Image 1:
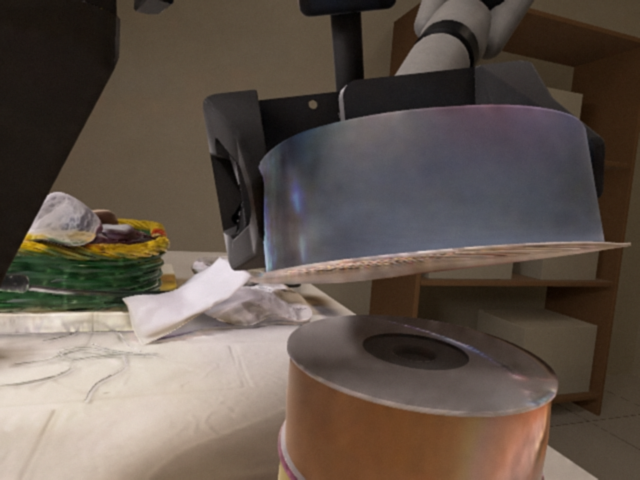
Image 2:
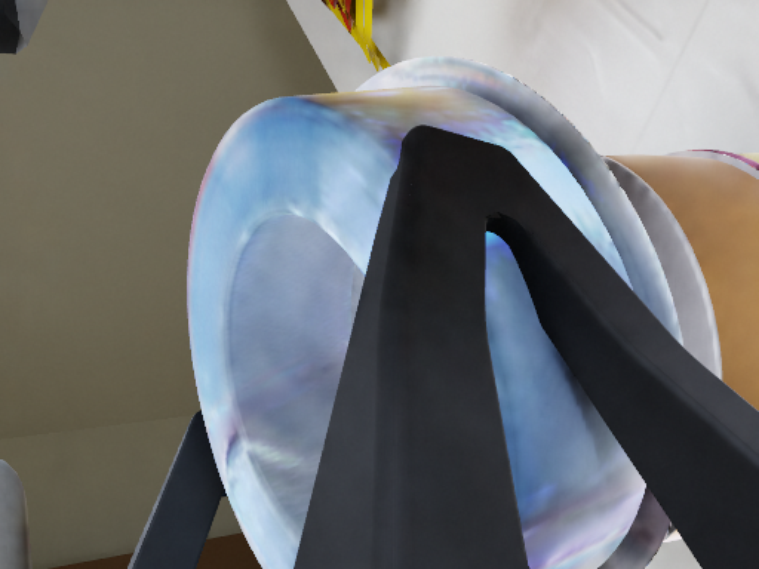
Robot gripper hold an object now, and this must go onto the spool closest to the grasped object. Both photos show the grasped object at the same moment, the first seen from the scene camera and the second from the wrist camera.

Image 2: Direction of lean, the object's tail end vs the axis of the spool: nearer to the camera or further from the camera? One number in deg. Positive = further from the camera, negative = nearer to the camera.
-14
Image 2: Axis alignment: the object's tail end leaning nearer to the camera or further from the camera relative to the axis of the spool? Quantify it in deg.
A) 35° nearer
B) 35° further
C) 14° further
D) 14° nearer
D
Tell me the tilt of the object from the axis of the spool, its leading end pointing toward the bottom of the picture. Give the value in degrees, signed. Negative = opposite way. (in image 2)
-8
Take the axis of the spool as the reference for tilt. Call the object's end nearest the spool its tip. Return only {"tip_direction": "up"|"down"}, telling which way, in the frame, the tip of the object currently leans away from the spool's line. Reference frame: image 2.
{"tip_direction": "up"}
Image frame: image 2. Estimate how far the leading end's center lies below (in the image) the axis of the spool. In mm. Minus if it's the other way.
-3.8
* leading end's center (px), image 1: (419, 271)
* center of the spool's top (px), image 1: (414, 349)
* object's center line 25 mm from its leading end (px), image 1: (408, 177)
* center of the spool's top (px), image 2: (564, 352)
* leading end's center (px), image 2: (450, 342)
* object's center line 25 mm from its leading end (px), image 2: (324, 379)
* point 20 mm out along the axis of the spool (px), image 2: (462, 364)
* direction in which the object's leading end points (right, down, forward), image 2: [0.78, -0.17, 0.60]
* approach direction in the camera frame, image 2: [0.92, -0.07, 0.39]
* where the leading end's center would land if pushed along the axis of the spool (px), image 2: (561, 330)
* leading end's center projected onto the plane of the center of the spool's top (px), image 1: (412, 353)
